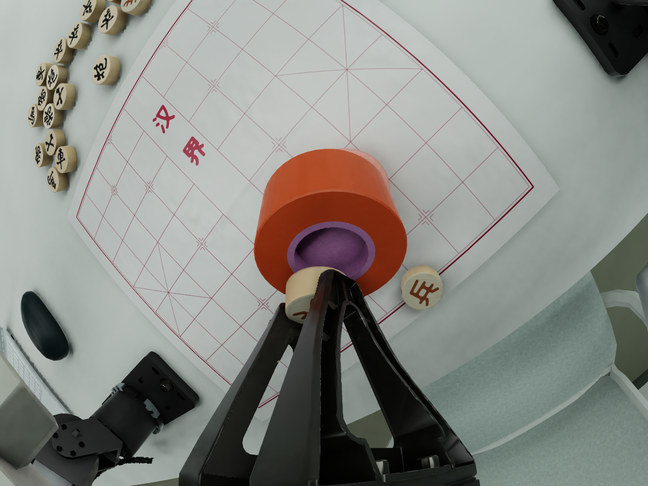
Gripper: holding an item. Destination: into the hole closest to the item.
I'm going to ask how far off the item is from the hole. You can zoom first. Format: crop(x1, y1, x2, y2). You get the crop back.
crop(240, 150, 420, 330)
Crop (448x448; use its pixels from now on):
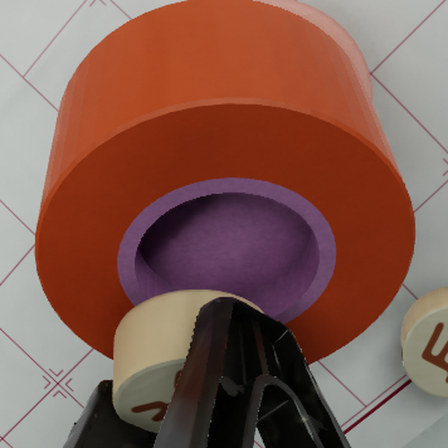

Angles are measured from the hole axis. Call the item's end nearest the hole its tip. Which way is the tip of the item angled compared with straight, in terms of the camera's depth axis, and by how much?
Toward the camera, 6°

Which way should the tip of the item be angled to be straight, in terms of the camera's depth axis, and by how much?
Away from the camera, 6°

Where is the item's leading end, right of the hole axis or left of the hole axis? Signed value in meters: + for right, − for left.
-0.0058

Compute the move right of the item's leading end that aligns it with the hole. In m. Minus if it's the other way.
0.0058

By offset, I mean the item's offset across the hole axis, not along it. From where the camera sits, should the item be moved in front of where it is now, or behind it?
in front

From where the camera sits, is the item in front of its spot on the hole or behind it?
behind
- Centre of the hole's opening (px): (227,265)
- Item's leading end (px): (194,336)
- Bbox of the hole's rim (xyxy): [134, 192, 319, 328]
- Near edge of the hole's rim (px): (224,192)
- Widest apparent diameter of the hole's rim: 185 px
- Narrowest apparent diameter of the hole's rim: 134 px
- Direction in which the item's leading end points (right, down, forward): [-0.05, -0.73, 0.68]
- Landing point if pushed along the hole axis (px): (193,320)
